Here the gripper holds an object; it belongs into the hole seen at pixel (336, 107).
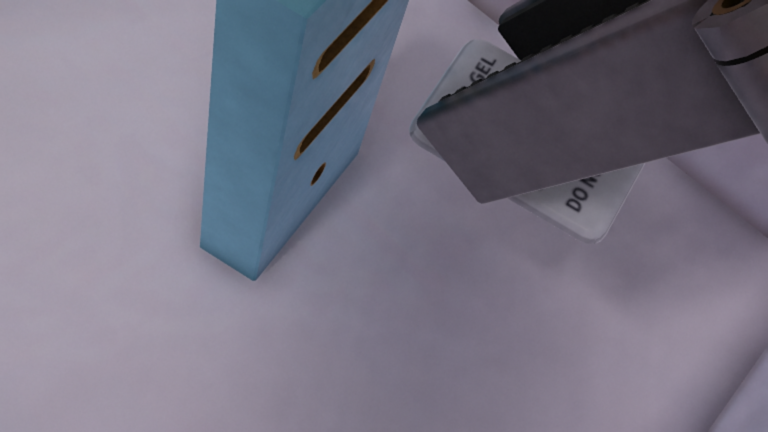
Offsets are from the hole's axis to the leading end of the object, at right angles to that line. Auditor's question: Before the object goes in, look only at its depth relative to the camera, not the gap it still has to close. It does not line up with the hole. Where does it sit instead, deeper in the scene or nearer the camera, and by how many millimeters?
Nearer the camera, 8 mm
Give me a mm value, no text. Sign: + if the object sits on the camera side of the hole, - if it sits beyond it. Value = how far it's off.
8
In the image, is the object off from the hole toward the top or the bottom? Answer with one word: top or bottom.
top
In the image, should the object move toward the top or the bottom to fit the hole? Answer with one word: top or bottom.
bottom
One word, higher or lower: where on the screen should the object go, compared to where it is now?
lower
